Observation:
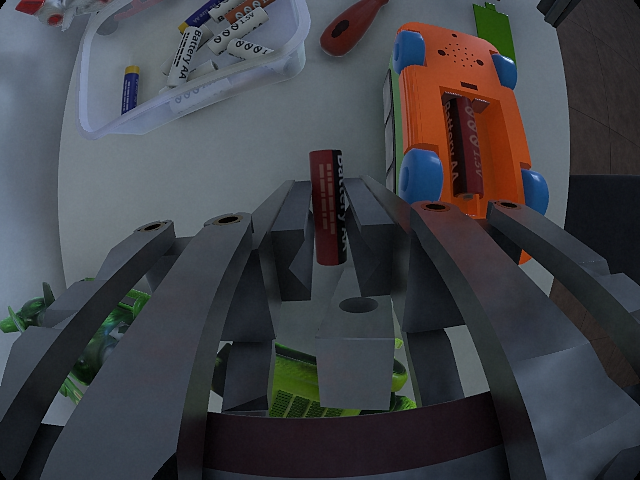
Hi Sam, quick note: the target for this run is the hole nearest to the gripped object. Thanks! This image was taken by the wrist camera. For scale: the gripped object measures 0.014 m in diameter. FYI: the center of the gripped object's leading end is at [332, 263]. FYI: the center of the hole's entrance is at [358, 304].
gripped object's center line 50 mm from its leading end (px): [325, 150]
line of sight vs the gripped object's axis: 71°
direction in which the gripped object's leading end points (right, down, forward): [0.07, 0.97, 0.25]
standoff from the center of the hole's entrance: 0.0209 m
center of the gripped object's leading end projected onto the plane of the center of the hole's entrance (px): [334, 305]
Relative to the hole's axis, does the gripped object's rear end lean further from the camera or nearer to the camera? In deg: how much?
nearer, 4°
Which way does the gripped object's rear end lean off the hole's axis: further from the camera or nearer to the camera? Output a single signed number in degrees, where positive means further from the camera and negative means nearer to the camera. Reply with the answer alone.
-4
